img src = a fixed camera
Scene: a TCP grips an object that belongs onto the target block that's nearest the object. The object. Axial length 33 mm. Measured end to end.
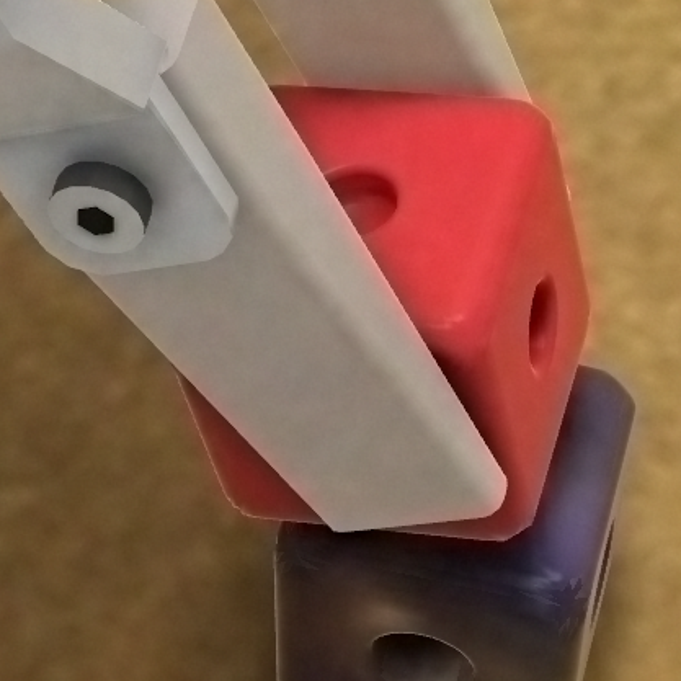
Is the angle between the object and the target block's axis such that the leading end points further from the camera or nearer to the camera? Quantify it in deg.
1° nearer

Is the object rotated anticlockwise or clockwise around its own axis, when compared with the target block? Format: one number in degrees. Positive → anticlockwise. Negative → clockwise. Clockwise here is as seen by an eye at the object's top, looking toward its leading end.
-1

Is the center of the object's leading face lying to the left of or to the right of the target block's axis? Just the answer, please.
Left

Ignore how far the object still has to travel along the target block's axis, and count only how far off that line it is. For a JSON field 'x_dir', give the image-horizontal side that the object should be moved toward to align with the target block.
right

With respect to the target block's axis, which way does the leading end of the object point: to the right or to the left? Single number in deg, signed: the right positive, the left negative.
12

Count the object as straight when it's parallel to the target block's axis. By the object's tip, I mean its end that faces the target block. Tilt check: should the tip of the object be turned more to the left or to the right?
left

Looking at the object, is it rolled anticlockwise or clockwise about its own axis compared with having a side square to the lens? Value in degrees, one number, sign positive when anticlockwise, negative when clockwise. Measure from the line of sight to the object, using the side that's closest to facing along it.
-28

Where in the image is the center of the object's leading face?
[416, 415]

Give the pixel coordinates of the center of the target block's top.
[461, 452]

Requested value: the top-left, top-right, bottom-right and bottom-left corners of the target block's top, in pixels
[351, 309], [637, 368], [579, 605], [274, 542]

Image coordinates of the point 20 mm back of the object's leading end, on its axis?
[379, 291]

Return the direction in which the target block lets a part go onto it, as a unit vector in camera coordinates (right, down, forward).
[-0.09, 0.57, 0.82]

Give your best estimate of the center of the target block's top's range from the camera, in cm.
29.9 cm

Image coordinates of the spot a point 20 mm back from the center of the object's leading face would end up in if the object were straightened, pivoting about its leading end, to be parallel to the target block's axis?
[422, 294]

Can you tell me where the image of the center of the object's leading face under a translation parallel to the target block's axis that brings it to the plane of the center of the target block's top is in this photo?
[415, 451]
